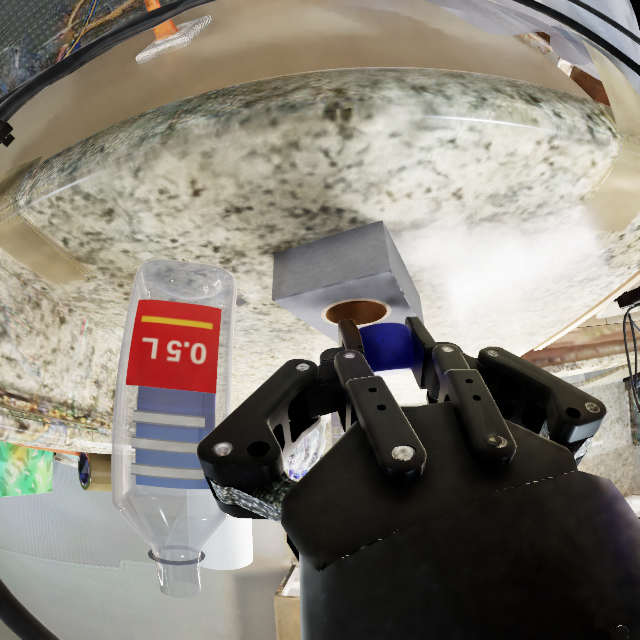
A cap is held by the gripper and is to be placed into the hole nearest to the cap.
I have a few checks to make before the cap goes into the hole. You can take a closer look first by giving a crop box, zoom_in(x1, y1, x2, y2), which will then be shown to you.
zoom_in(280, 220, 480, 420)
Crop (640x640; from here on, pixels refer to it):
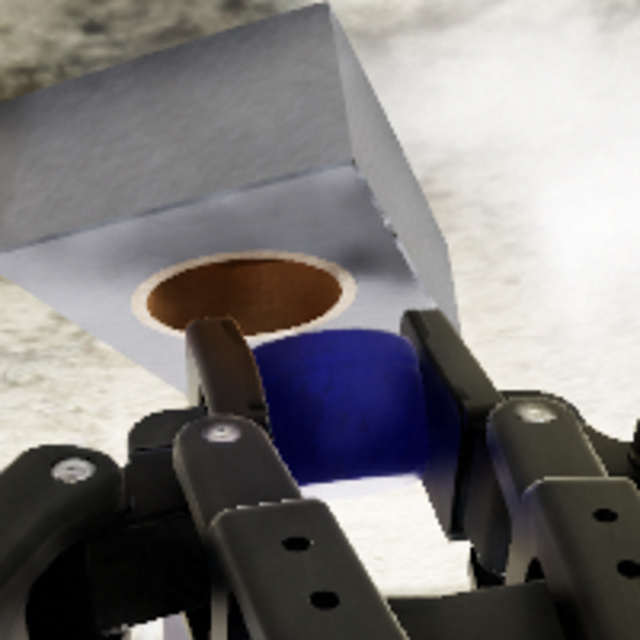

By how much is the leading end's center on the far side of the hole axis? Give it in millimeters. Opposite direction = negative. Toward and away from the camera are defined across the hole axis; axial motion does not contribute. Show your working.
Leading end at (321, 351), hole at (244, 300)
Gap along the axis ≈ 10.4 mm
Pushed straight in, it lands at (315, 292)
Its miss has a component of 2.4 px to the near side
Scale that way ≈ 2.38 px/mm
Offset = 2.4 / 2.38 = 1.0 mm
Answer: -1.0

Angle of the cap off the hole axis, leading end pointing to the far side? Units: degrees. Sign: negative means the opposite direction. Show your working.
Leading end at (321, 351)
20 mm back along its center line: (334, 474)
If it were straight, that would be at (332, 472)
The difference has a component of 3.1 px to the far side
At about 1.47 px/mm, that's 3.1 / 1.47 = 2.1 mm
Its back end leans asin(2.1 / 20) = 6° that way, so its leading end points to the near side
Answer: -6

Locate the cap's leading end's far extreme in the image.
(320, 372)

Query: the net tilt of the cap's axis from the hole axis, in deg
6°
